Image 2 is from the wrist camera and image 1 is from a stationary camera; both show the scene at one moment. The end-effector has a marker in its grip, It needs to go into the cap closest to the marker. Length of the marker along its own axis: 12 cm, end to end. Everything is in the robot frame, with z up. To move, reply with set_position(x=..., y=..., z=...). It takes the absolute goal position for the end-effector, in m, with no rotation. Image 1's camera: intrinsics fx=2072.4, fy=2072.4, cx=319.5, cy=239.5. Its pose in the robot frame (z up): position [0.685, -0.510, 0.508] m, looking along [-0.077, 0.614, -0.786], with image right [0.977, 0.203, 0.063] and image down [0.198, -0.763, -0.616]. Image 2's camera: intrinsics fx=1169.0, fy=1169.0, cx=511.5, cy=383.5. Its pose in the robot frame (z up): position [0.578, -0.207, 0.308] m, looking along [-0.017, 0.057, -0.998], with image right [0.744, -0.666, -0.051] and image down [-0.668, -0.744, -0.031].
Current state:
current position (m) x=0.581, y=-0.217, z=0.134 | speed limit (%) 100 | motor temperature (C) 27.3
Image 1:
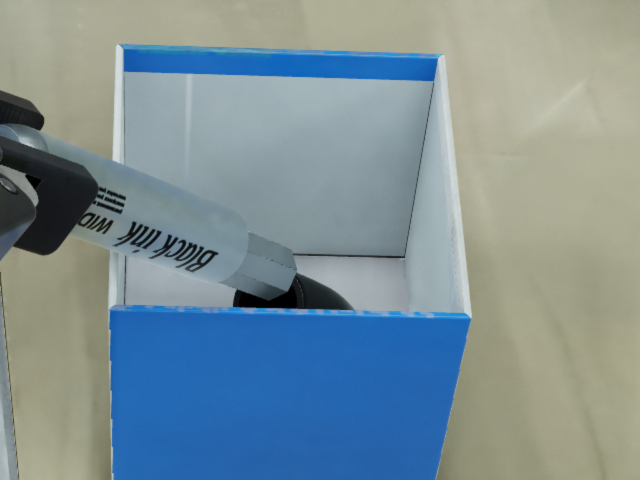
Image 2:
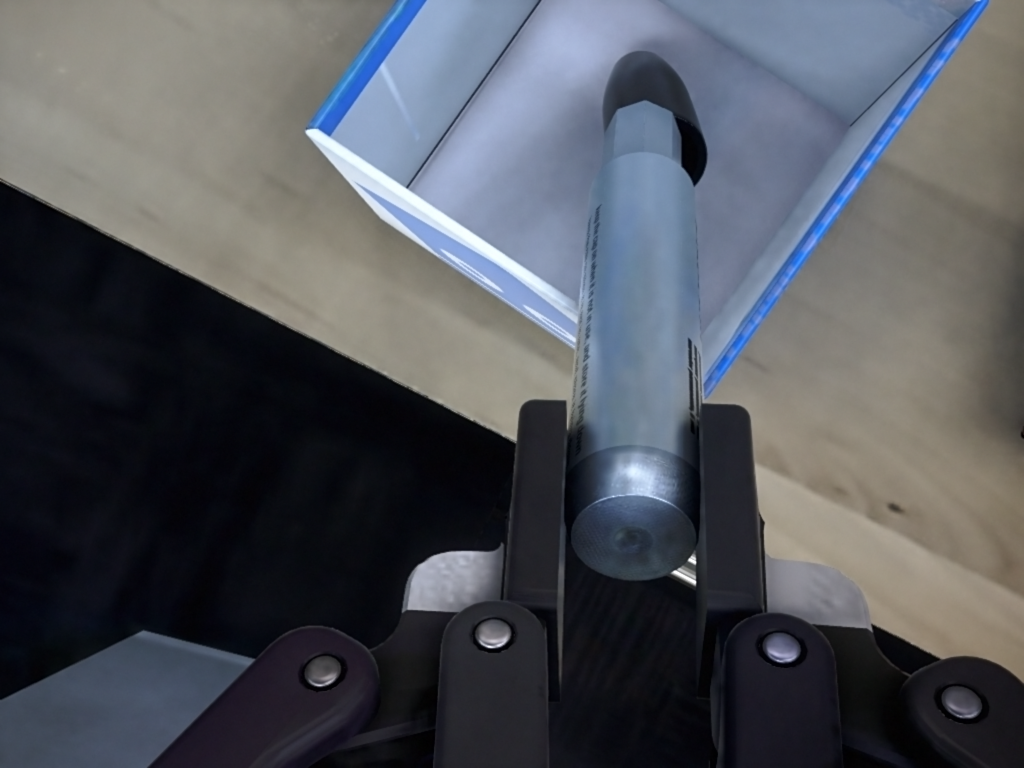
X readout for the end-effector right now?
0.581
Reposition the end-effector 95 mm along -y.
set_position(x=0.581, y=-0.312, z=0.134)
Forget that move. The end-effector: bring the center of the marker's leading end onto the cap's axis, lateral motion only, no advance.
set_position(x=0.580, y=-0.224, z=0.129)
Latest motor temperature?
27.3 C
